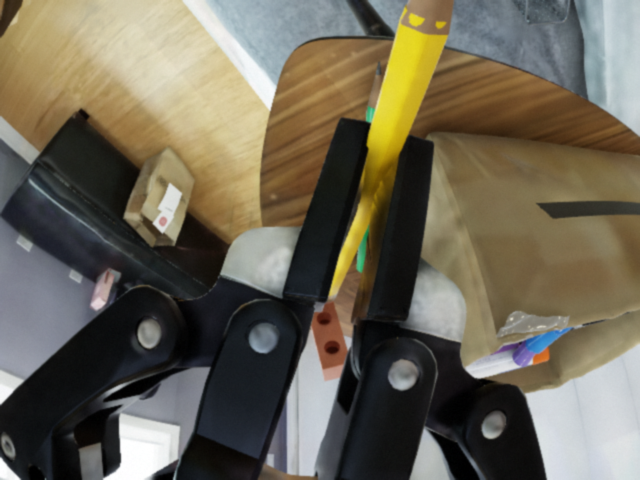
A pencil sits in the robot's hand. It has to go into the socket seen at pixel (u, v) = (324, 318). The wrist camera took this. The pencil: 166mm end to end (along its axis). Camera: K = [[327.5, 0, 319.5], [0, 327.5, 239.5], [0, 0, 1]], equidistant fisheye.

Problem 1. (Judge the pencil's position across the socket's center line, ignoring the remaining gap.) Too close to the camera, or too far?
Too far.

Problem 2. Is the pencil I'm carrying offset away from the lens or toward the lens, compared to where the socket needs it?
It's offset away from the lens.

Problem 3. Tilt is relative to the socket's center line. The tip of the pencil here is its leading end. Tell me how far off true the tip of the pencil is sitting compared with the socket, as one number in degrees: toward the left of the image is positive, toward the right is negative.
6°

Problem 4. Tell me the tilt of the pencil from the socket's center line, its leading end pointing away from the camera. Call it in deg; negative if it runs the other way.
12

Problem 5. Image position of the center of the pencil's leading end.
(327, 298)

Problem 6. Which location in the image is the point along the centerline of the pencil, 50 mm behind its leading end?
(338, 267)

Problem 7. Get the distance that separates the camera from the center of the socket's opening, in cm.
18.3 cm

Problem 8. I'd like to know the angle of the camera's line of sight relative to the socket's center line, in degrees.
22°

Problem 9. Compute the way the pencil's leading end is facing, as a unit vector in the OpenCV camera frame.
[-0.07, 0.41, 0.91]

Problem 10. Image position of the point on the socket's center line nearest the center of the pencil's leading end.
(323, 310)

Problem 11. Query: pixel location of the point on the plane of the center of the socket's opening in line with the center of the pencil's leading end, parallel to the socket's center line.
(327, 307)
